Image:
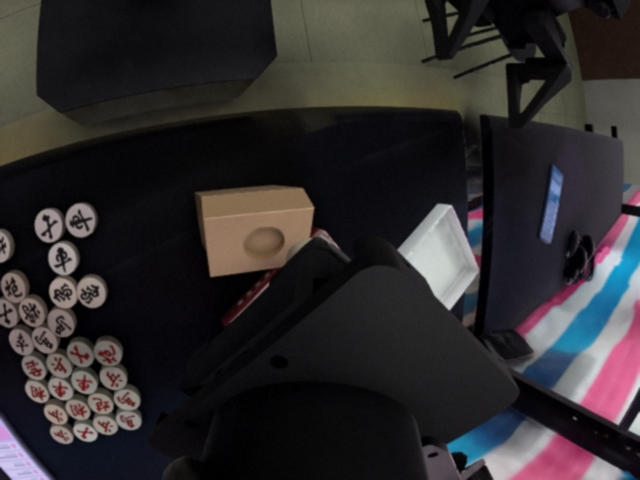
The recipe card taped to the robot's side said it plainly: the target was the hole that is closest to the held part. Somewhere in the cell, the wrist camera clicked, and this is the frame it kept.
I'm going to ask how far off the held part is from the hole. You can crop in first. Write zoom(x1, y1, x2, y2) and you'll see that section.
zoom(220, 140, 380, 300)
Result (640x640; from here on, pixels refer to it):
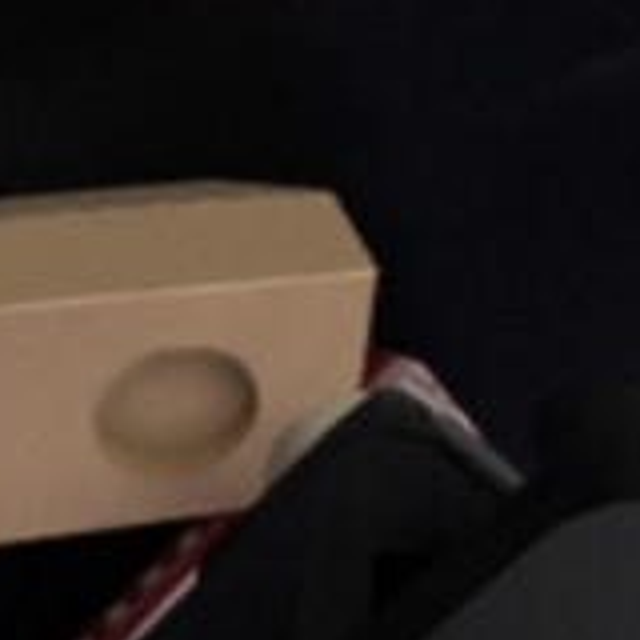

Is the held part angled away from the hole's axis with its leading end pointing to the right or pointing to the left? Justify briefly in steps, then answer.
Leading end at [359, 470]
10 mm back along its center line: [372, 517]
If it were straight, that would be at [384, 522]
The difference has a component of 10.1 px to the left
At about 7.77 px/mm, that's 10.1 / 7.77 = 1.3 mm
Its back end leans asin(1.3 / 10) = 7° that way, so its leading end points to the right
Answer: Right

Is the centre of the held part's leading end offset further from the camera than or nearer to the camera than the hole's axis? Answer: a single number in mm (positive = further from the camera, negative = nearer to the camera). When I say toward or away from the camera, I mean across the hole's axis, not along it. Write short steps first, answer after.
Leading end at [359, 470], hole at [176, 415]
Gap along the axis ≈ 37.6 mm
Pushed straight in, it lands at [282, 308]
Its miss has a component of 59.9 px nearer to the camera
Scale that way ≈ 4.77 px/mm
Offset = 59.9 / 4.77 = 12.6 mm
Answer: -12.6

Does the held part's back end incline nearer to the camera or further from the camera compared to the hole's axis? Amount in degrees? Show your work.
If it were straight, the held part would be seen about 48° from end-on
It's seen about 38° from end-on
Its back end leans 48 - 38 = 10° nearer to the camera, so its leading end points further from the camera
Answer: Nearer, 10 degrees

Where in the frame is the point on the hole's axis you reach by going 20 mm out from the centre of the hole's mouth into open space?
[204, 500]

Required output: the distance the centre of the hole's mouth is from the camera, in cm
20.6 cm

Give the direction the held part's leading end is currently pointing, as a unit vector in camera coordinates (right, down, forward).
[-0.18, -0.55, 0.81]

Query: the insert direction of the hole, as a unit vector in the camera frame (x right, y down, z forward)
[-0.34, -0.63, 0.70]
